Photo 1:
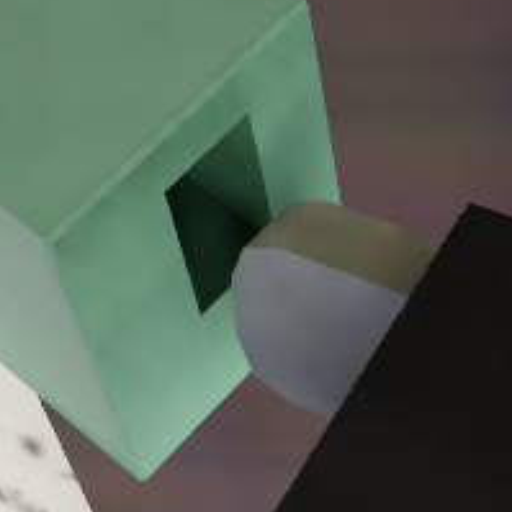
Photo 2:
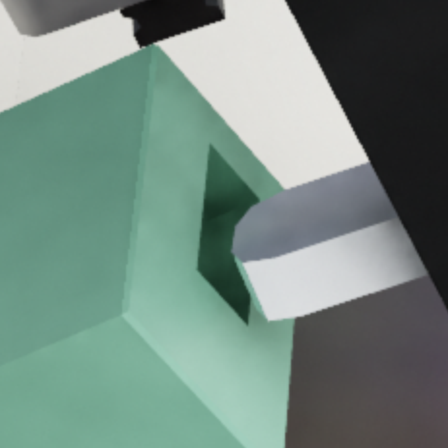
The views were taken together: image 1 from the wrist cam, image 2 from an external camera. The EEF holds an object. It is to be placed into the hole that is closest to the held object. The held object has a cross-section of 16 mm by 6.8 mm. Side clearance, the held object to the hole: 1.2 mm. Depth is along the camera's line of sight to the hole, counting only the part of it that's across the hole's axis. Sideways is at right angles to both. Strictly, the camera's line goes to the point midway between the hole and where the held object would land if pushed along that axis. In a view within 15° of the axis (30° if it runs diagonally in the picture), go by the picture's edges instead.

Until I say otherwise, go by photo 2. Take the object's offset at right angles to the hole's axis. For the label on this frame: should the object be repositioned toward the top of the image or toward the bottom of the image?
Top

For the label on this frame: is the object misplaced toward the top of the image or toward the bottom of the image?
Bottom

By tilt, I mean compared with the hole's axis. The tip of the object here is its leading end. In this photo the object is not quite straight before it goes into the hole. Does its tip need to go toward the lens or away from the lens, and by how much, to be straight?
Away from the lens, 13°

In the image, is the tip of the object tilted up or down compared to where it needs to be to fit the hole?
up

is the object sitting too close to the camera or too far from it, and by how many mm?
too close to the camera, 5.4 mm
